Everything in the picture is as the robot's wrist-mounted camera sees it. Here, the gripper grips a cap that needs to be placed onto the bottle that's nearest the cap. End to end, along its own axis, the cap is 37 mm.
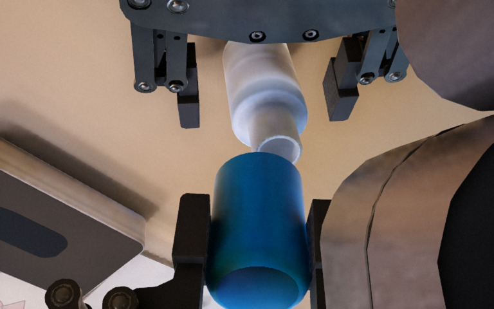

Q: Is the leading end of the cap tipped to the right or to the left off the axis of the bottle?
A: Right

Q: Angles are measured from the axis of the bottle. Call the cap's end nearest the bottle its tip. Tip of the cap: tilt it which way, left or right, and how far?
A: 7° to the left

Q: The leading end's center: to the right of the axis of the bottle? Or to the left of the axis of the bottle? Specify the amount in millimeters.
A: Left, 7.8 mm

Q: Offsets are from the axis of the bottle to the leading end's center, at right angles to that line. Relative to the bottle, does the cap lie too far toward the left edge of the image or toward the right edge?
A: It lies too far toward the left edge.

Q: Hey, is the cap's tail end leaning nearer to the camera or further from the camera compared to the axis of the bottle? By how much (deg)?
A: Nearer, 2°

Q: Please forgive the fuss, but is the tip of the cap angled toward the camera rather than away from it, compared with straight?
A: No

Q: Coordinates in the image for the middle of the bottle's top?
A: x=277, y=152

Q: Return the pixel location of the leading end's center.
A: x=258, y=185

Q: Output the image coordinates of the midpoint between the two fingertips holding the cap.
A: x=259, y=221

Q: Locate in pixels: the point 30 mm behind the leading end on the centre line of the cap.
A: x=257, y=267

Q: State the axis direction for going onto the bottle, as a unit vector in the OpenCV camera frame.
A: [-0.11, -0.65, 0.75]

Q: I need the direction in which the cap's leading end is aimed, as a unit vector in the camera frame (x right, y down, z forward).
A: [0.02, -0.65, 0.76]

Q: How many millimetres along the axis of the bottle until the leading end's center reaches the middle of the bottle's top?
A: 13.8 mm

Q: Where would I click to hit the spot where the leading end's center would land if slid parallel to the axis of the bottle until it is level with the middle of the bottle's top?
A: x=252, y=154

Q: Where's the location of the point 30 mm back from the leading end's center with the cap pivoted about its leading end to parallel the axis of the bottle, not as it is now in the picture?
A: x=273, y=268
